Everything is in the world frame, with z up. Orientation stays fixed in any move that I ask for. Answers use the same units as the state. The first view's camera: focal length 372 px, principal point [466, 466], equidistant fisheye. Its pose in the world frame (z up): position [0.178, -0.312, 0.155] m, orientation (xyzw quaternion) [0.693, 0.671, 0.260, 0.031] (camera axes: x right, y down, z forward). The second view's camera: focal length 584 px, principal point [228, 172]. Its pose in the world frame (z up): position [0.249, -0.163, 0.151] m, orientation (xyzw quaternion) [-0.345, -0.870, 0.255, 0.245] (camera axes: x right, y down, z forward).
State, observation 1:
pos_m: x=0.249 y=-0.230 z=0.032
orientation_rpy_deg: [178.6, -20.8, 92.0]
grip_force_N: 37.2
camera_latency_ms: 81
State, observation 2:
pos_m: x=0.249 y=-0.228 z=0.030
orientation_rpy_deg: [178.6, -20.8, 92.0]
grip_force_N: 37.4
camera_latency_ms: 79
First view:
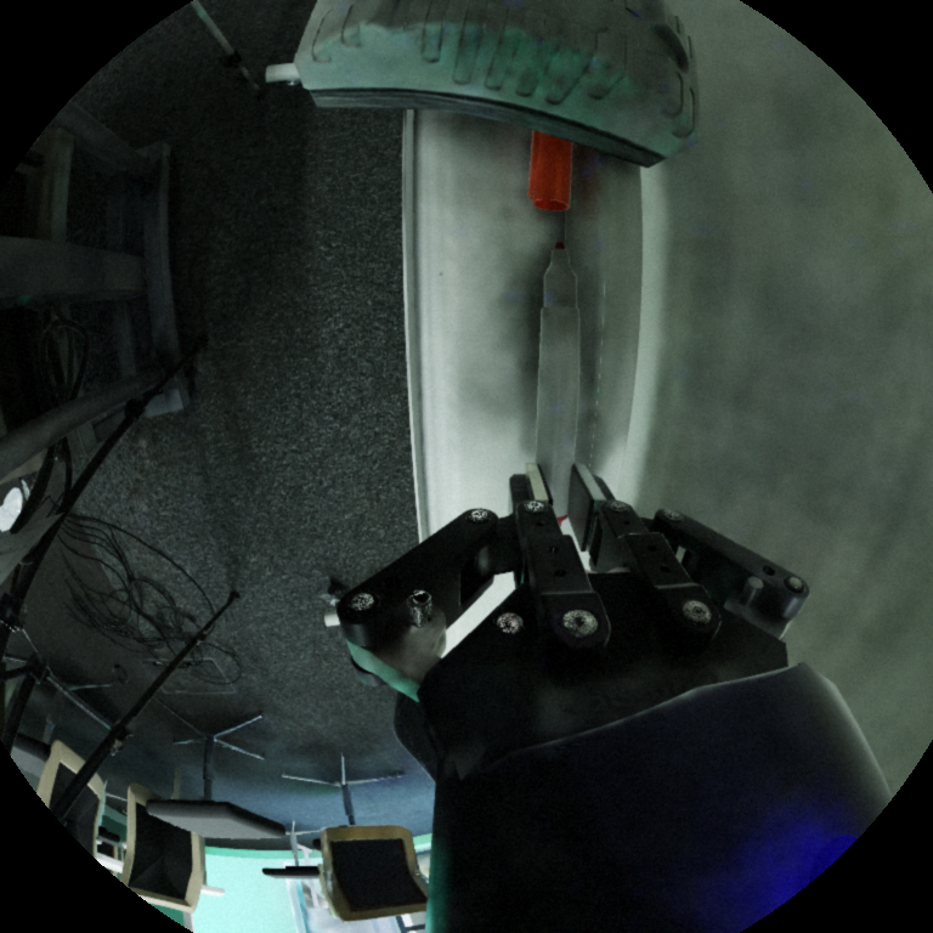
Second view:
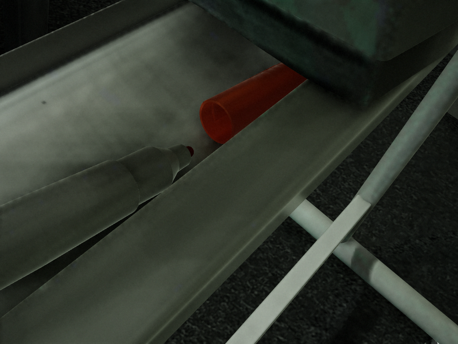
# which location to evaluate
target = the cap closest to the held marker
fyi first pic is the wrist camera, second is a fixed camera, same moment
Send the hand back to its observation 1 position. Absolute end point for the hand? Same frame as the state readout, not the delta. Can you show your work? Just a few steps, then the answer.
Now at x=0.249 y=-0.228 z=0.030
Move by x=0.000 y=-0.002 z=0.002
x: 0.249 + 0.000 = 0.249
y: -0.228 - 0.002 = -0.230
z: 0.030 + 0.002 = 0.032
Answer: x=0.249 y=-0.230 z=0.032
